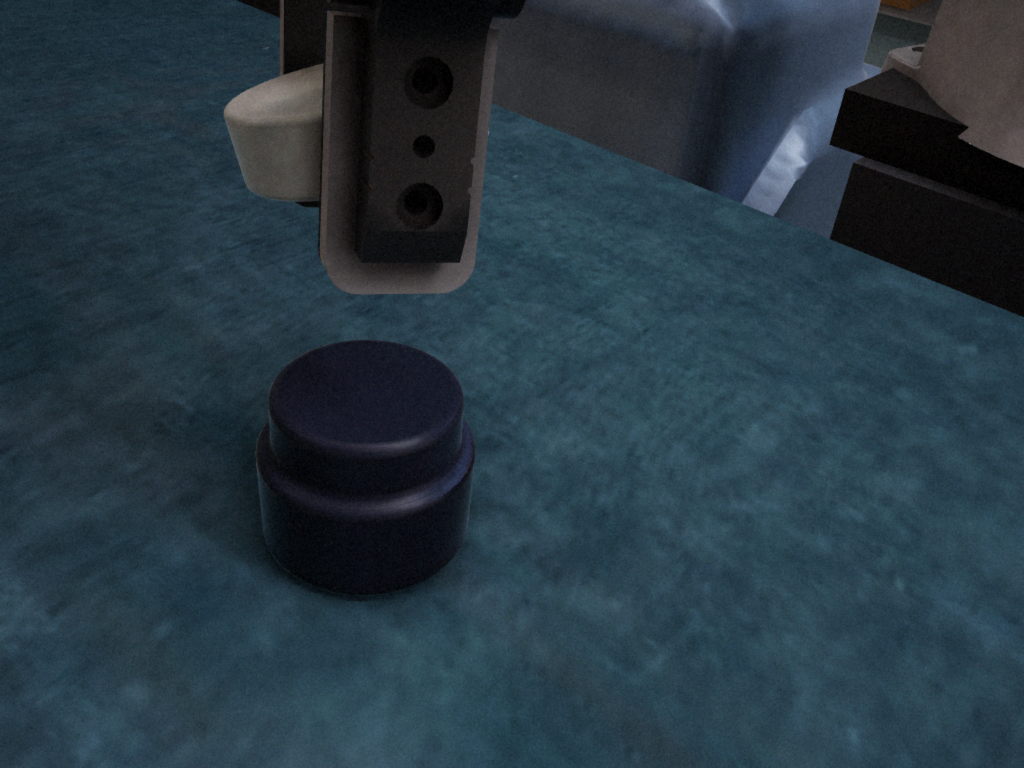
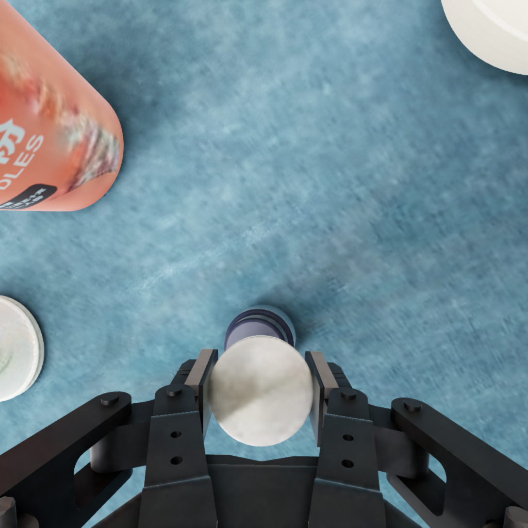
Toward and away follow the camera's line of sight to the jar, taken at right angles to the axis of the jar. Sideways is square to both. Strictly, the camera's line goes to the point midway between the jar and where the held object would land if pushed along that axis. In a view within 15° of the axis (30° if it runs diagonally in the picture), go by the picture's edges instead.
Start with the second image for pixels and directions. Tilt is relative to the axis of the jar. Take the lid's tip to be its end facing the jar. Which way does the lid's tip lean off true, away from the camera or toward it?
Away
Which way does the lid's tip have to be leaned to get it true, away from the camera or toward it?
Toward
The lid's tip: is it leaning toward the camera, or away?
away
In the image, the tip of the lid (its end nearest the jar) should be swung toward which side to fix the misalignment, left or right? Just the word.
right
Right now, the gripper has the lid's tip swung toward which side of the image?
Left
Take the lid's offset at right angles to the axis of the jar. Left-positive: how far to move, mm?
10.4 mm
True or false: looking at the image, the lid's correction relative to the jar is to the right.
False
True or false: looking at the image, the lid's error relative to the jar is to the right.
True
